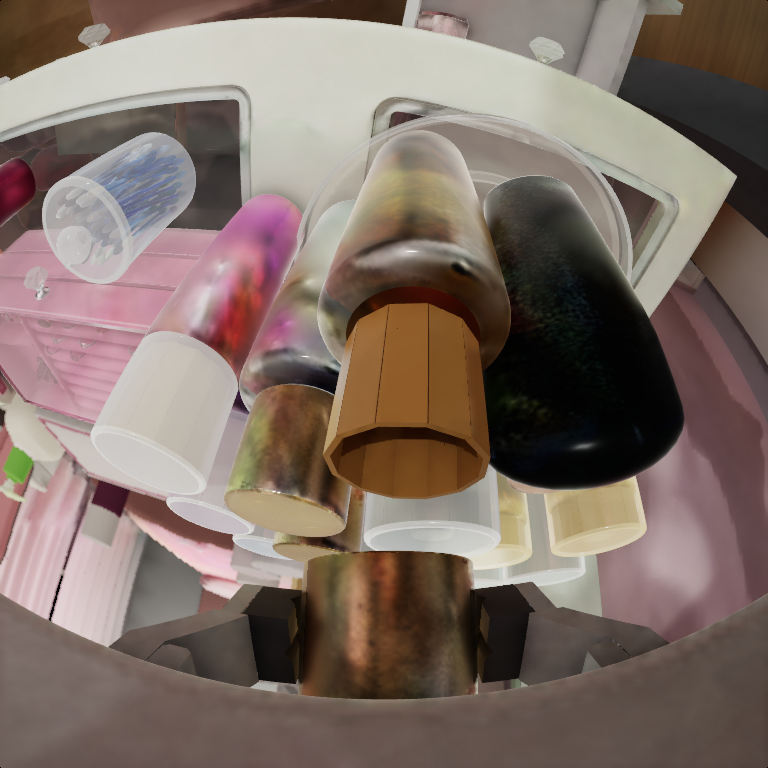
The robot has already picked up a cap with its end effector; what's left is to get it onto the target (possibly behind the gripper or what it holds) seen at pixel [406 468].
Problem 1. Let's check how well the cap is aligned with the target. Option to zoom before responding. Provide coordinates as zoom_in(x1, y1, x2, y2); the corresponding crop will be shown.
zoom_in(200, 388, 580, 768)
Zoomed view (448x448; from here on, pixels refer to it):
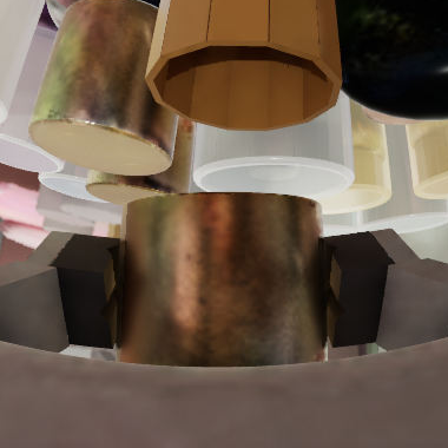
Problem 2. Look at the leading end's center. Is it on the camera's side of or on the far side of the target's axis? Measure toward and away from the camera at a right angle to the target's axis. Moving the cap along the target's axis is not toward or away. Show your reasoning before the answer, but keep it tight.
Leading end at (222, 212), target at (243, 94)
Gap along the axis ≈ 16.5 mm
Pushed straight on, it lands at (227, 139)
Its miss has a component of 44.5 px away from the camera
Scale that way ≈ 2.03 px/mm
Offset = 44.5 / 2.03 = 21.9 mm
So: Far side
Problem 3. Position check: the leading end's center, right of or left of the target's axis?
Left
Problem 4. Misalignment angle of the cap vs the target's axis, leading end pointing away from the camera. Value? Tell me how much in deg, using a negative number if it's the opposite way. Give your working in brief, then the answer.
Leading end at (222, 212)
30 mm back along its center line: (222, 356)
If it were straight, that would be at (210, 356)
The difference has a component of 0.4 px away from the camera
At about 0.61 px/mm, that's 0.4 / 0.61 = 0.7 mm
Its back end leans asin(0.7 / 30) = 1° that way, so its leading end points towards the camera
So: -1
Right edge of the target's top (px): (340, 98)
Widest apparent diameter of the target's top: 195 px
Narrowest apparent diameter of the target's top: 91 px
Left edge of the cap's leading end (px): (124, 209)
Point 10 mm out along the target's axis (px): (240, 148)
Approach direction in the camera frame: [0.07, -0.77, 0.64]
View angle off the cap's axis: 80°
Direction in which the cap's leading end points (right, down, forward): [0.00, -0.78, 0.62]
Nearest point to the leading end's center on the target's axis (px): (238, 186)
